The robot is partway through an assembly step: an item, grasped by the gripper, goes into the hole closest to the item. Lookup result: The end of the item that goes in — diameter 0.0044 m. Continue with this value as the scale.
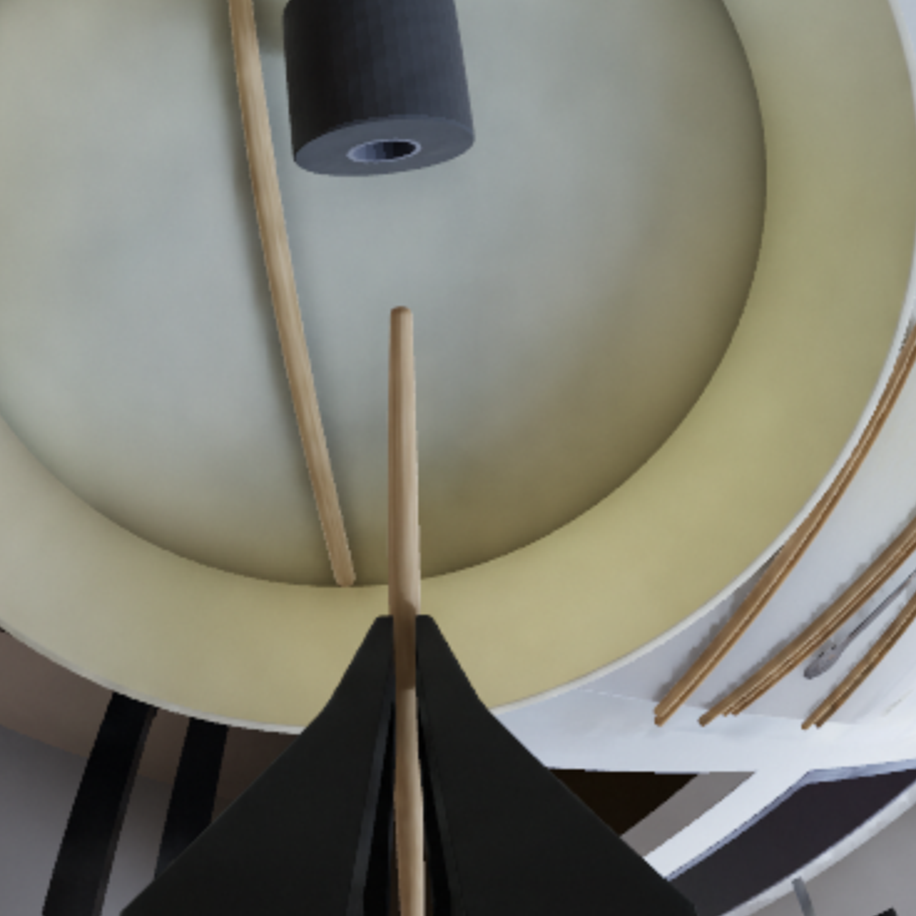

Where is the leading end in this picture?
[400, 306]
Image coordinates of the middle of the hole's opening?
[384, 151]
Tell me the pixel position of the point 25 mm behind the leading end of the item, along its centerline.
[402, 453]
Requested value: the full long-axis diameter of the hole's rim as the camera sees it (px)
64
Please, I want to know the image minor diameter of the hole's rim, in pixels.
19
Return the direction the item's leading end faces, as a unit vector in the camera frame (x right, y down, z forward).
[0.00, -0.96, -0.28]
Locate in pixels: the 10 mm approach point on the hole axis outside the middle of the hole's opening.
[390, 207]
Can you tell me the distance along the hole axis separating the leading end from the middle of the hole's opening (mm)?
26.5
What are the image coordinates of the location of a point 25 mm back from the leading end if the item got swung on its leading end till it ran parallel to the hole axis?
[417, 452]
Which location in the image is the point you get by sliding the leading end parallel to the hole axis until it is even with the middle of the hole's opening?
[383, 154]
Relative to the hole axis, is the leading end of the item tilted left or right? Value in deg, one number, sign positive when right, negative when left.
+6
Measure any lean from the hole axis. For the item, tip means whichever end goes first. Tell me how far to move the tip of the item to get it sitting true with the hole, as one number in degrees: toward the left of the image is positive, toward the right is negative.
6°
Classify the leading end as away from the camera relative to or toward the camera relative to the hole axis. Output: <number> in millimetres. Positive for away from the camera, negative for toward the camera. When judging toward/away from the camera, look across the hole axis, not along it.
+2.0
